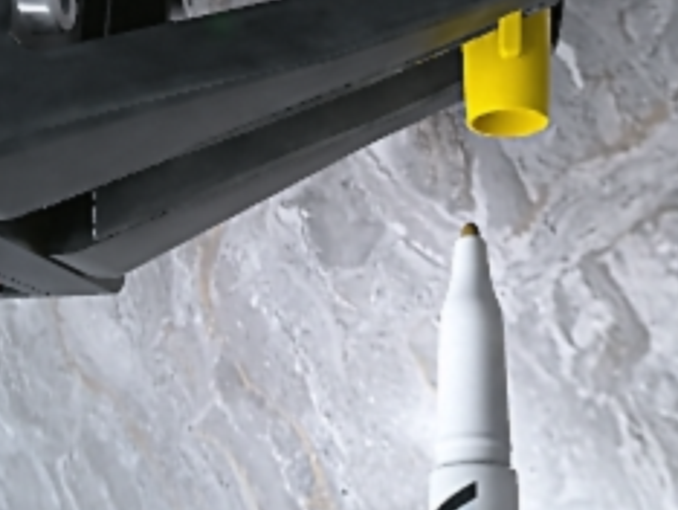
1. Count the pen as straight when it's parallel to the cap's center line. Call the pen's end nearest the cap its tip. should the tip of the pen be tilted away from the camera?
no

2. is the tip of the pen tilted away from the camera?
yes

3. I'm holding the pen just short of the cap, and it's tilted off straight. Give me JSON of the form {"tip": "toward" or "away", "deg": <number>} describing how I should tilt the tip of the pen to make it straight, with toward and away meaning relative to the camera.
{"tip": "toward", "deg": 13}

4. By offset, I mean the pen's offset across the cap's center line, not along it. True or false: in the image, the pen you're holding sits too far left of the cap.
True

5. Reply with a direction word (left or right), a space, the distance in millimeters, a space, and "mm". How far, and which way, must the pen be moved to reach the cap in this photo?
right 5.2 mm

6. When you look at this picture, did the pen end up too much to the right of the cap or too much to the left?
left
